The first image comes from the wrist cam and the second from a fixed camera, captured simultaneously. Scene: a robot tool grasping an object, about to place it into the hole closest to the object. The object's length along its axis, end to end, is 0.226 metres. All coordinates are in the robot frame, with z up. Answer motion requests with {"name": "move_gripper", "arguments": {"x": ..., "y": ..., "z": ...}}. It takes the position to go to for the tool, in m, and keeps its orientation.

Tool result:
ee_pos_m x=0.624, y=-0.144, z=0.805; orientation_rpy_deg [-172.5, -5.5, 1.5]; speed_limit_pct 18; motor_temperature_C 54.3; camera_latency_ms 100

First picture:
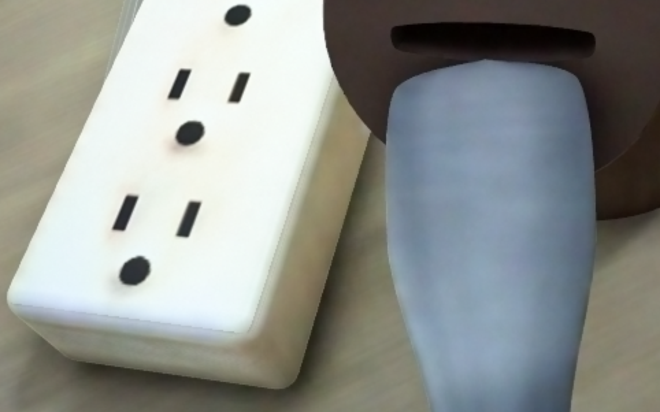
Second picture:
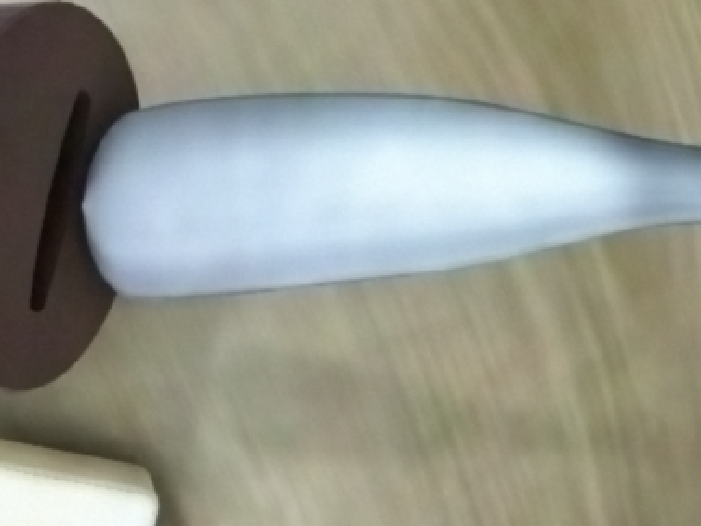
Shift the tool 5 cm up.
{"name": "move_gripper", "arguments": {"x": 0.624, "y": -0.144, "z": 0.855}}
